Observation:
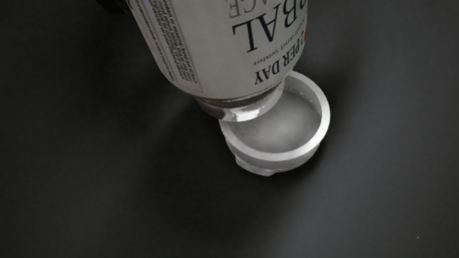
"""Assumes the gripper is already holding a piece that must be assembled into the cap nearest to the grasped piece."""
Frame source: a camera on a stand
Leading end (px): (238, 81)
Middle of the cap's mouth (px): (273, 110)
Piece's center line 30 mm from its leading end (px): (226, 27)
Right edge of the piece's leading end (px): (284, 78)
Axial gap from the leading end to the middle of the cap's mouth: 2.4 mm
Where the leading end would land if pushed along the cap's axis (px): (238, 85)
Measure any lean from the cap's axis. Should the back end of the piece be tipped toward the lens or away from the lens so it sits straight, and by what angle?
Away from the lens, 2°
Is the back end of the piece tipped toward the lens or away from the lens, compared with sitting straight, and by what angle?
Toward the lens, 2°
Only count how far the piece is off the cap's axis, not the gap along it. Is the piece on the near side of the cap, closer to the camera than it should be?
No
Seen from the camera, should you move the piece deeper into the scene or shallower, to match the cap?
Shallower
